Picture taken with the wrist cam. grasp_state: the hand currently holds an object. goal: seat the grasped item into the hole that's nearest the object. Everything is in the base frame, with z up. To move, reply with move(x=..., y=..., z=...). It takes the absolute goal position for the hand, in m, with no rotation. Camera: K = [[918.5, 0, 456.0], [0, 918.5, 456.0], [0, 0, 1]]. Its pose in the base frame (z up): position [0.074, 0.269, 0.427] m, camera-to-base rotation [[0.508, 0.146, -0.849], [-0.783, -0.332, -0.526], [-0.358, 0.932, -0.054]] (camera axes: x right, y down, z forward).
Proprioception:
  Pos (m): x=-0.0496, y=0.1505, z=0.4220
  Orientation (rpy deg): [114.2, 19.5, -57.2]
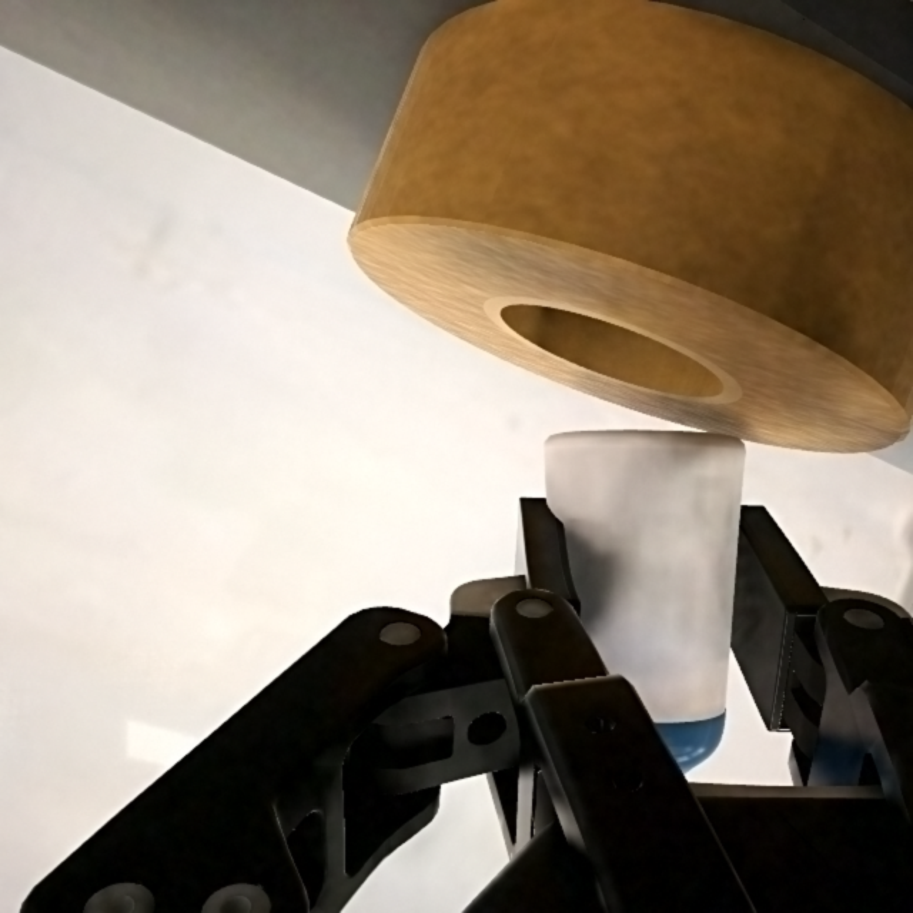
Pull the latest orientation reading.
[114.2, 19.5, -57.2]
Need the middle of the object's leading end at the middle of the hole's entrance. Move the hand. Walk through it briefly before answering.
Now at x=-0.0496, y=0.1505, z=0.4220
Move by x=0.0112, y=0.0223, z=-0.0068
x: -0.0496 + 0.0112 = -0.0384
y: 0.1505 + 0.0223 = 0.1728
z: 0.4220 - 0.0068 = 0.4152
So: move(x=-0.0384, y=0.1728, z=0.4152)
